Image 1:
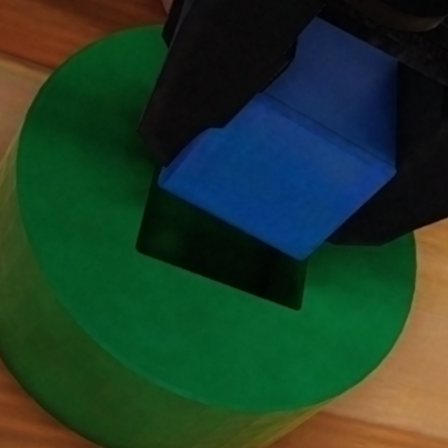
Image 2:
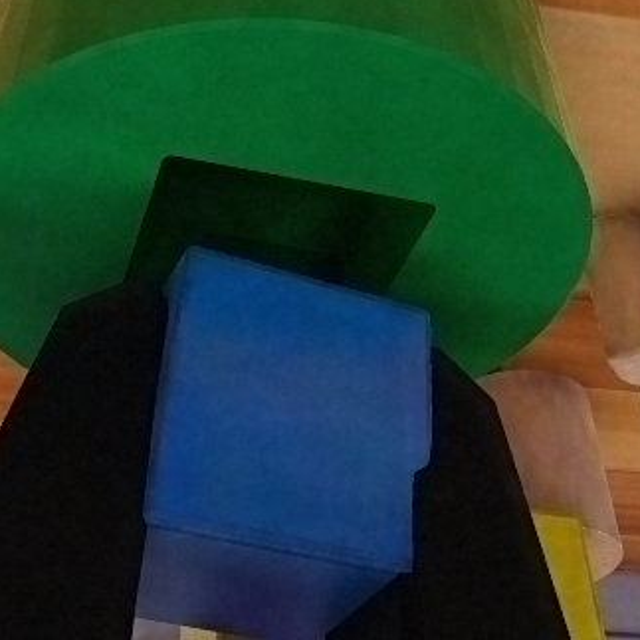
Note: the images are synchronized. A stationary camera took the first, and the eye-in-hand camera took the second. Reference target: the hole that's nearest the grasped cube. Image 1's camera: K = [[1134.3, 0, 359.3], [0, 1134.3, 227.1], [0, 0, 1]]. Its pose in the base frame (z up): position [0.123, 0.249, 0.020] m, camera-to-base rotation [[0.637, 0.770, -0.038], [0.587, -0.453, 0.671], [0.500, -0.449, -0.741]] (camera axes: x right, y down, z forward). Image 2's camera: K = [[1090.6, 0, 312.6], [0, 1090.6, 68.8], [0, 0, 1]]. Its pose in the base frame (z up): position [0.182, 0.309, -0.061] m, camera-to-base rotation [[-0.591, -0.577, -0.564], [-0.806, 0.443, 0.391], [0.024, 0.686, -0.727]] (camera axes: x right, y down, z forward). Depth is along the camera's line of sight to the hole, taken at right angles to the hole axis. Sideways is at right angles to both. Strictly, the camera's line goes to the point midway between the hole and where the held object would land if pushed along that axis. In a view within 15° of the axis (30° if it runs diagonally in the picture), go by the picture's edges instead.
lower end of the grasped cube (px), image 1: (246, 163)
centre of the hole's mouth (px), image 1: (235, 203)
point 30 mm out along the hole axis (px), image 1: (314, 115)
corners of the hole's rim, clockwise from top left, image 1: (172, 98), (322, 162), (300, 312), (134, 250)
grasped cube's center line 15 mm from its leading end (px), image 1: (290, 115)
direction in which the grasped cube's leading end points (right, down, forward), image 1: [-0.56, 0.50, 0.66]
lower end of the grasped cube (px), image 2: (264, 335)
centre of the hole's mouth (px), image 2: (264, 269)
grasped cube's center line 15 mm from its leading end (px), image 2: (251, 460)
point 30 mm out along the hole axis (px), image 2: (261, 517)
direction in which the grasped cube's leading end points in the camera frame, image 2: [0.06, -0.74, 0.67]
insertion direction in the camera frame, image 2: [-0.02, -0.69, 0.73]
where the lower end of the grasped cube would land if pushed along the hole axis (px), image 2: (264, 293)
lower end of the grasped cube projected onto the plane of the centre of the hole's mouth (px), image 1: (232, 179)
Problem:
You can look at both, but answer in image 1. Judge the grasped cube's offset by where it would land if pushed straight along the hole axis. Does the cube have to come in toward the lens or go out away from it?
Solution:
in
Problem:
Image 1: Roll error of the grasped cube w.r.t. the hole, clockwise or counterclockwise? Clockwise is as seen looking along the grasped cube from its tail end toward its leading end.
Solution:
clockwise
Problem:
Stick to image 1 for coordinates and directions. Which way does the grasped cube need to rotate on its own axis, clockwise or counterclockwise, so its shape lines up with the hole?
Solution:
counterclockwise
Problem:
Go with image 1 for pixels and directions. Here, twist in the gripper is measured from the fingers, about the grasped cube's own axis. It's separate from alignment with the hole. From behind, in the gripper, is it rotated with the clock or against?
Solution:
with
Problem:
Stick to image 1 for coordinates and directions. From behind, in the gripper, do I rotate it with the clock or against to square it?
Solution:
against
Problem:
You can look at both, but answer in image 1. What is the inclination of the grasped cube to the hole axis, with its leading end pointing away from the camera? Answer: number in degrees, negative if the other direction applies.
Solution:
-6
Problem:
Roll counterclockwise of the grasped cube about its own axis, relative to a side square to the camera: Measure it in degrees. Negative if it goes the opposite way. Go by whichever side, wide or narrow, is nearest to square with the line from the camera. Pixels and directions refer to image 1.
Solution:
19
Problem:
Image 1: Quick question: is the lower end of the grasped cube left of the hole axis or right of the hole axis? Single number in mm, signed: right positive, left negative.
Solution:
-3.1
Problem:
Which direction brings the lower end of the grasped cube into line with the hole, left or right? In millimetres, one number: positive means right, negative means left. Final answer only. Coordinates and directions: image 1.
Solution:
3.1
